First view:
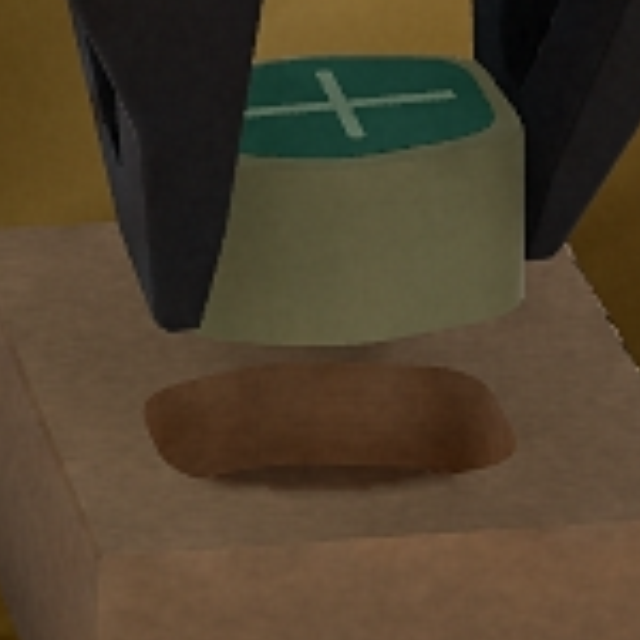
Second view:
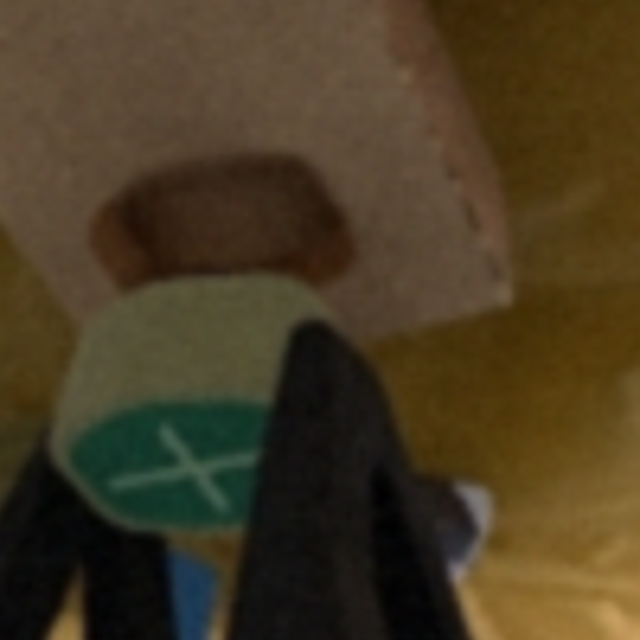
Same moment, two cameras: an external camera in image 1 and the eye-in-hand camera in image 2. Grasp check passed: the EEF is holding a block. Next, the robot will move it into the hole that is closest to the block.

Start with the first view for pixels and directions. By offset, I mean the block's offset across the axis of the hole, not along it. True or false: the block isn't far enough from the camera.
True
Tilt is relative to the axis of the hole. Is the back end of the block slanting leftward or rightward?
It slants leftward.
